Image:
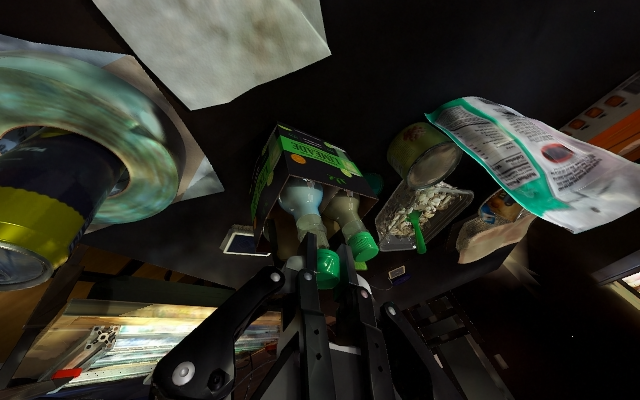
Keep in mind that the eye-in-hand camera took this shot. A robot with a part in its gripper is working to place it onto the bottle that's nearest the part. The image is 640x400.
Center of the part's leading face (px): (322, 258)
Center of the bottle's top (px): (317, 251)
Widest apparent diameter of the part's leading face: 33 px
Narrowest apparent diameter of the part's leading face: 19 px
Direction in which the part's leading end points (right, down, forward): [0.06, -0.64, 0.76]
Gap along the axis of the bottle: 9 mm
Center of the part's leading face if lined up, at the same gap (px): (320, 261)
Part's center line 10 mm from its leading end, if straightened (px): (326, 270)
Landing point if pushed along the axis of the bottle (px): (319, 248)
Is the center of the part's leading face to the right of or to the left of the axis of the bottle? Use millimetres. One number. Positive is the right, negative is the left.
2
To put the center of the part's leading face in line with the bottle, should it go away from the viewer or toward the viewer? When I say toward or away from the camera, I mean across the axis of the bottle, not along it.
Away
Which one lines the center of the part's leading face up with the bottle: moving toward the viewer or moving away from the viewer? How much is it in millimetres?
4 mm away
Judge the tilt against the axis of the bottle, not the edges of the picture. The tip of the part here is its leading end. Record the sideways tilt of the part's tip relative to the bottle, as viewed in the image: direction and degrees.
Right, 18°
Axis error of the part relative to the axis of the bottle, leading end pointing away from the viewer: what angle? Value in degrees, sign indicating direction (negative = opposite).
9
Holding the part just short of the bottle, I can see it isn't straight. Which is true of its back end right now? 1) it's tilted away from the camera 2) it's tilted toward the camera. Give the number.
2
